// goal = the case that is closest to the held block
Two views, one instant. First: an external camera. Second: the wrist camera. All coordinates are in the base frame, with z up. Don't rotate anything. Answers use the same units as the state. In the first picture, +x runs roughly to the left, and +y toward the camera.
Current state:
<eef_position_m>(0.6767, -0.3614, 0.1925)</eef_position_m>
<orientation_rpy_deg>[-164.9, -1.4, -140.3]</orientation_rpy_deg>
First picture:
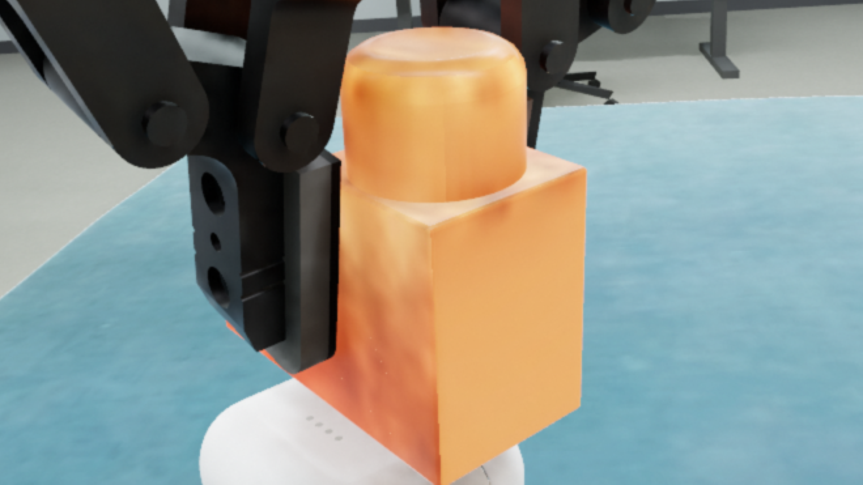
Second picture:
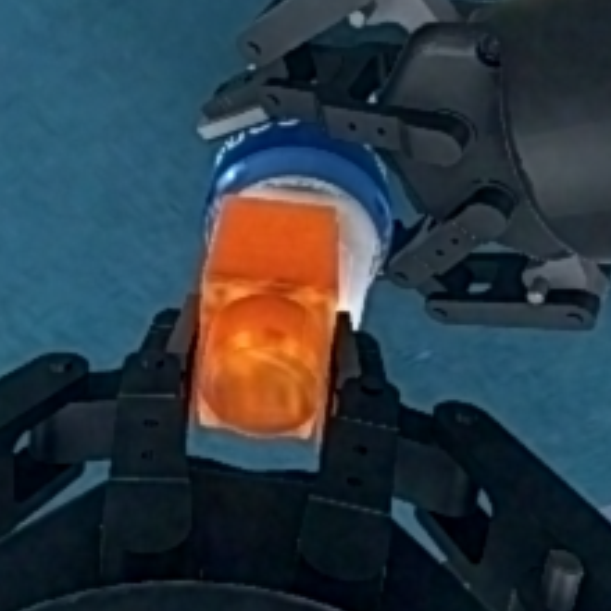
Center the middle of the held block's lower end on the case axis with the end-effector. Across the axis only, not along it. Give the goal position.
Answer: (0.6841, -0.3615, 0.1925)
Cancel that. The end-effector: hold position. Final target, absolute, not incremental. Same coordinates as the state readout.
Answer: (0.6767, -0.3614, 0.1925)
